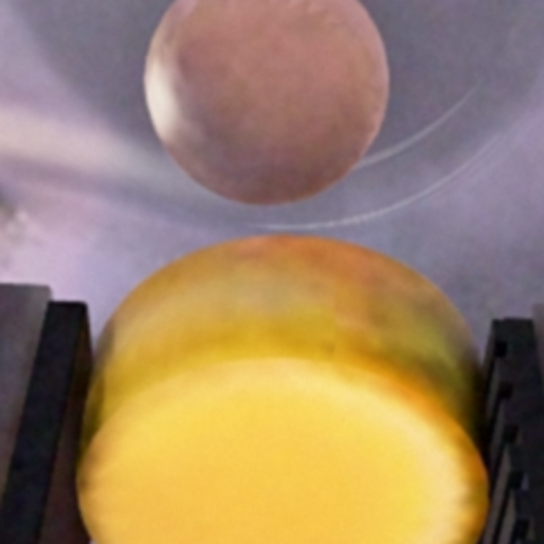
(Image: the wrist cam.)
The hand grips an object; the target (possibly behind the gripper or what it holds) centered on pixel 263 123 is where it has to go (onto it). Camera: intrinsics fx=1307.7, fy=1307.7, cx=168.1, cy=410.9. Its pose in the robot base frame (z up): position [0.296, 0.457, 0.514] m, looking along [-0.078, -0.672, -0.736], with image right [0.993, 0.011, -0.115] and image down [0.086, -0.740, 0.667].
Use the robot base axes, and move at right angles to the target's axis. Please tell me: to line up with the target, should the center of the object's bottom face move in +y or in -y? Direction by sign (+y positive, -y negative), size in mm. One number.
7
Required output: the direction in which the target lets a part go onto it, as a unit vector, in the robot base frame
[0.00, 0.00, -1.00]
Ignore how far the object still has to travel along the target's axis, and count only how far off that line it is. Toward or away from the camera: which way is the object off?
Away from the camera
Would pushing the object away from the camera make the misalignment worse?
Yes
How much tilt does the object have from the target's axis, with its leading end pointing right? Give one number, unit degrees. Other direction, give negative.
0
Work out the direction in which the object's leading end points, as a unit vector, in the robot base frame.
[0.00, 0.03, -1.00]
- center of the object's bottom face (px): (284, 382)
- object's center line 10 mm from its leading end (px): (277, 468)
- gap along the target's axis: 29 mm
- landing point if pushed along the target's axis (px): (298, 192)
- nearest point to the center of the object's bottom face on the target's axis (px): (241, 308)
